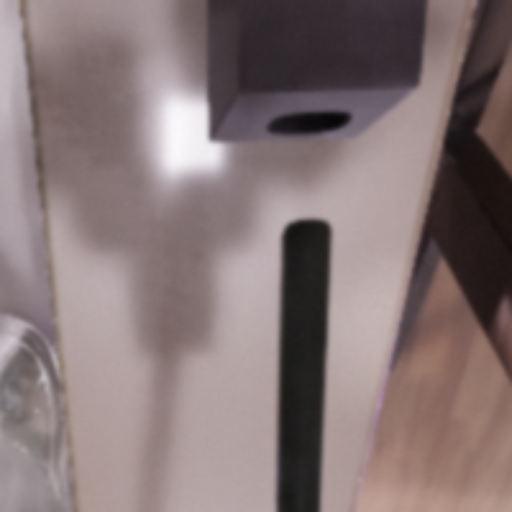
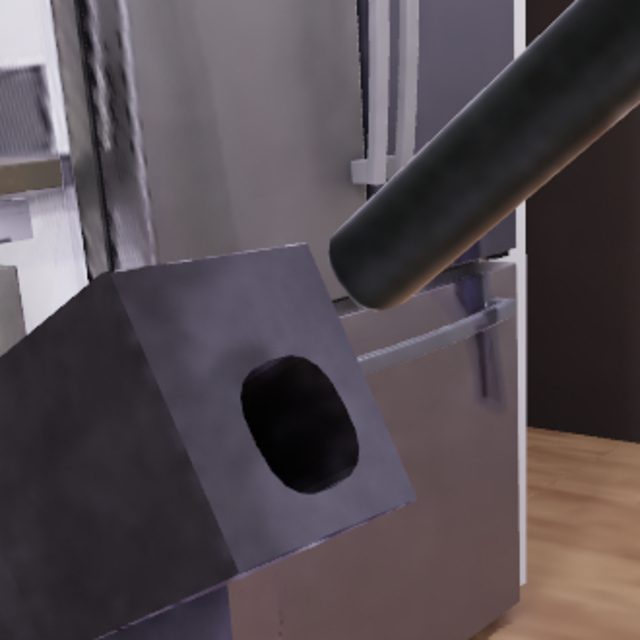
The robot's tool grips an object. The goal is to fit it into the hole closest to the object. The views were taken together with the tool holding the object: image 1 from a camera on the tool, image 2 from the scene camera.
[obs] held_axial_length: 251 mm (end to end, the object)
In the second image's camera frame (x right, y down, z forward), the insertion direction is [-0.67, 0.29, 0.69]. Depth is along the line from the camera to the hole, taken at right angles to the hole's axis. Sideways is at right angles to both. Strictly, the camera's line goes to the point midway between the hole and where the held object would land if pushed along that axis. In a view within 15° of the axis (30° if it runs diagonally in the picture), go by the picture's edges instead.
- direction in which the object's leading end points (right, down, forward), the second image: [-0.60, 0.40, 0.70]
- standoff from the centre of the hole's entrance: 1.46 cm
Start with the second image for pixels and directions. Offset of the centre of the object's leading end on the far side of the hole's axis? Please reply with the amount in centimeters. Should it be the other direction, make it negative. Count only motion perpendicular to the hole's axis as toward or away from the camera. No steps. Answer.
-0.02
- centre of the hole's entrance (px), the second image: [302, 423]
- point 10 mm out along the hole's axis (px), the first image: [305, 197]
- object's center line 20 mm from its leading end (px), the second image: [526, 127]
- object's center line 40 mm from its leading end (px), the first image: [298, 488]
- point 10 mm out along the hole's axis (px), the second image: [375, 383]
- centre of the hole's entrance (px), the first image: [308, 123]
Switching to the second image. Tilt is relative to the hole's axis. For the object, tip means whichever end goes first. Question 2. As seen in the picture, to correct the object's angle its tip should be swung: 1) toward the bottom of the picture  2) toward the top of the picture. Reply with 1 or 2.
2
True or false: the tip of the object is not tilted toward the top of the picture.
True
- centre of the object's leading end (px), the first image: [306, 223]
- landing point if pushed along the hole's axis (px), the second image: [253, 346]
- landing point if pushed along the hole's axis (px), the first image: [311, 109]
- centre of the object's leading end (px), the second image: [360, 277]
